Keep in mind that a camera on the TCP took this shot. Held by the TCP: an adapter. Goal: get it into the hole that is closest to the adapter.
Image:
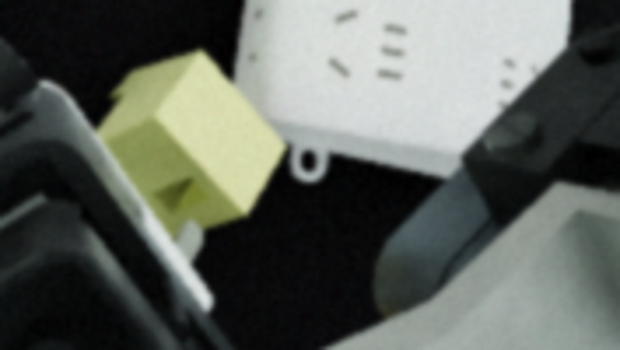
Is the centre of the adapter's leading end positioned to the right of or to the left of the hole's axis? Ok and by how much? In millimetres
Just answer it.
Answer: Right, 3 mm
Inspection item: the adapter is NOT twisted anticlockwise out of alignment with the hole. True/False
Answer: True
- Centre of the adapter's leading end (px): (174, 230)
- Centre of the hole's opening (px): (180, 195)
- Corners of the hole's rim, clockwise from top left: (151, 193), (190, 177), (211, 198), (171, 213)
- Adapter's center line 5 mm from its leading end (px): (166, 245)
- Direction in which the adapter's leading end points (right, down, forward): [0.41, -0.61, 0.68]
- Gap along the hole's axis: 9 mm
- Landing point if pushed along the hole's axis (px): (192, 203)
